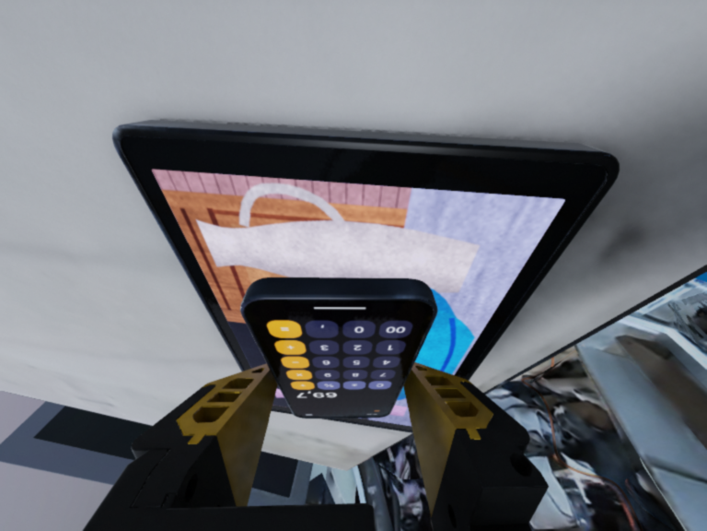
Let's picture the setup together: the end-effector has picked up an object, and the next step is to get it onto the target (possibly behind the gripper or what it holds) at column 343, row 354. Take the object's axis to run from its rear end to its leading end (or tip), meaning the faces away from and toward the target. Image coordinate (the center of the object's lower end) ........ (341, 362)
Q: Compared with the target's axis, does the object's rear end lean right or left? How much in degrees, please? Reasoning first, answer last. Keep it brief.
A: Leading end at (341, 362)
10 mm back along its center line: (341, 380)
If it were straight, that would be at (339, 379)
The difference has a component of 2.6 px right
At about 1.75 px/mm, that's 2.6 / 1.75 = 1.5 mm
Its rear end leans asin(1.5 / 10) = 9° that way, so its leading end points left
=> Right, 9°

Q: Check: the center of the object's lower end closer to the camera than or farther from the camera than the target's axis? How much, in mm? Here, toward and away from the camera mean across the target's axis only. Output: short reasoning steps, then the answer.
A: Leading end at (341, 362), target at (343, 354)
Gap along the axis ≈ 10.9 mm
Pushed straight on, it lands at (344, 346)
Its miss has a component of 7.8 px closer to the camera
Scale that way ≈ 0.82 px/mm
Offset = 7.8 / 0.82 = 9.5 mm
=> Closer, 9.5 mm

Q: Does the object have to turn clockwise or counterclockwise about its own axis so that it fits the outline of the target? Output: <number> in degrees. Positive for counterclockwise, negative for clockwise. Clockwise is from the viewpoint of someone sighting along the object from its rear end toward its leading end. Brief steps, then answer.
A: Across its leading end, its midline runs from (279, 363) to (403, 362)
Matched to the target, that would run from (279, 363) to (403, 362)
So it's rolled about 0°
=> 0

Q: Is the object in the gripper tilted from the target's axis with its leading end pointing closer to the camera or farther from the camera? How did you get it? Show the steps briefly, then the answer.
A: If it were straight, the object would be seen about 62° from end-on
It's seen about 66° from end-on
Its rear end leans 66 - 62 = 4° farther from the camera, so its leading end points closer to the camera
=> Closer
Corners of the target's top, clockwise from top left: (98, 121), (639, 152), (428, 435), (262, 409)
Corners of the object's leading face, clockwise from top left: (241, 274), (437, 276), (387, 402), (296, 403)
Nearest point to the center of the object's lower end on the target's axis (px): (340, 370)
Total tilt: 9°
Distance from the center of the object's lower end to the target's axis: 9.5 mm
